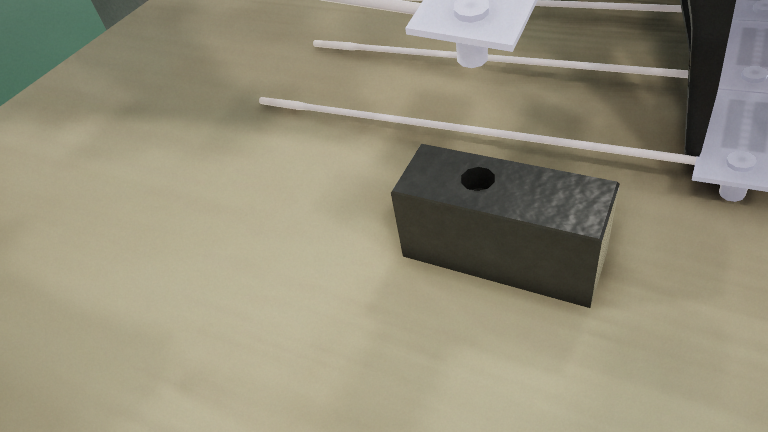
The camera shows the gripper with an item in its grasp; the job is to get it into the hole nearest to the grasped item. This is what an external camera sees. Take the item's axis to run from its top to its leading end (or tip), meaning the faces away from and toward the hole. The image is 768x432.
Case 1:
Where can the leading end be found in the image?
(472, 57)
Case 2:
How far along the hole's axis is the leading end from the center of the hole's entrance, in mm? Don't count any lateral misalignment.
33 mm
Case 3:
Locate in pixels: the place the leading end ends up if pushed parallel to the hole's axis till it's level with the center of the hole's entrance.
(477, 179)
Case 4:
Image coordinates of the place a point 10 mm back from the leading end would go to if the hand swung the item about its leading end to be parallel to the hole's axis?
(470, 11)
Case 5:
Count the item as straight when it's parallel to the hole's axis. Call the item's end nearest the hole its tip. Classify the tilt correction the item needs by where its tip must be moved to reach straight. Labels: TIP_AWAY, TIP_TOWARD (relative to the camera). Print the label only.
TIP_TOWARD
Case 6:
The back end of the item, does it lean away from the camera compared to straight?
No
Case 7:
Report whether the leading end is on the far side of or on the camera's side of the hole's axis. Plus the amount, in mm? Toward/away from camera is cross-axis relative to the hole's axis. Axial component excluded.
0 mm
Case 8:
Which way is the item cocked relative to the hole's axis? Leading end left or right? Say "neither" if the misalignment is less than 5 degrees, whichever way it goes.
neither
